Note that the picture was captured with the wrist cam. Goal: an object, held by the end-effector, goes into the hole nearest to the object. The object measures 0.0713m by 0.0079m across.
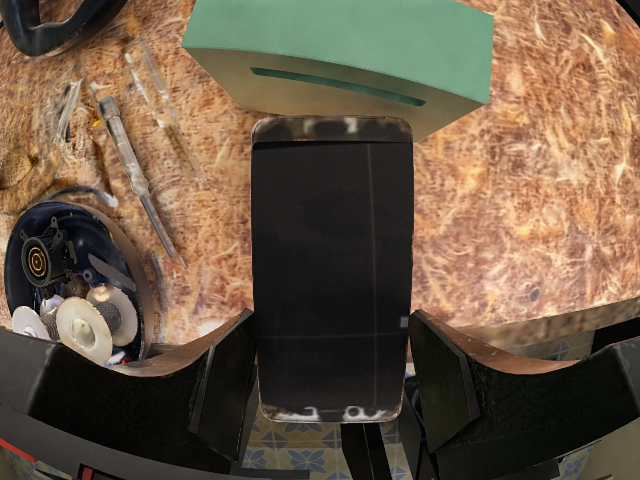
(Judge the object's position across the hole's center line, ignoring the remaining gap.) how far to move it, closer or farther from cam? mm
closer, 15 mm
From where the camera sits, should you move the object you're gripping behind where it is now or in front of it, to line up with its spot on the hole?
In front
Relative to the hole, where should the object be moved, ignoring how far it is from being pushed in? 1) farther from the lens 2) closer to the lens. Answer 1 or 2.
2
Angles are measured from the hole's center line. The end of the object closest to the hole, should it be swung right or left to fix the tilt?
It should be swung right.
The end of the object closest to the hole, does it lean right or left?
It leans left.
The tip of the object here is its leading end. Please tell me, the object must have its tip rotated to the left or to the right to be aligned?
To the right.
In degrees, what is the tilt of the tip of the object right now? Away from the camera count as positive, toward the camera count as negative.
+2.8°
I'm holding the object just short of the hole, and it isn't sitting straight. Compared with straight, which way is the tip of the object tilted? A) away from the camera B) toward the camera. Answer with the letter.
A
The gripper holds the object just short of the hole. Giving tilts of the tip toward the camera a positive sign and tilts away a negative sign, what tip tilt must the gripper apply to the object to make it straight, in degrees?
+2.8°
